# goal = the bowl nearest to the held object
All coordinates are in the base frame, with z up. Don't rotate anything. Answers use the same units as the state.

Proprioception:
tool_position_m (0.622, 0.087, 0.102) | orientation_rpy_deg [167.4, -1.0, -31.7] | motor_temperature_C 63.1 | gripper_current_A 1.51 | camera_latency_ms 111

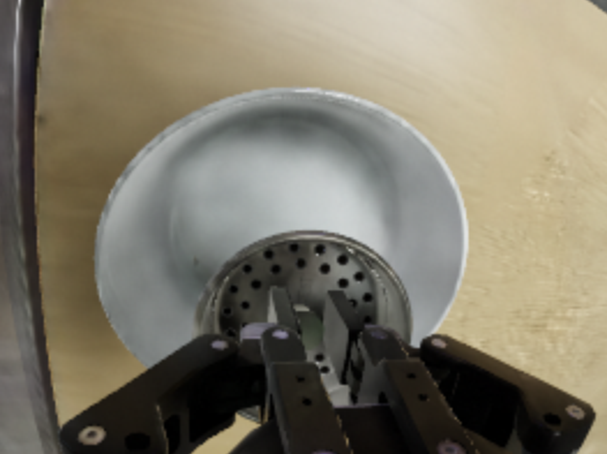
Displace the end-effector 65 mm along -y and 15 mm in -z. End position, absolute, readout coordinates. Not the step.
(0.622, 0.022, 0.087)
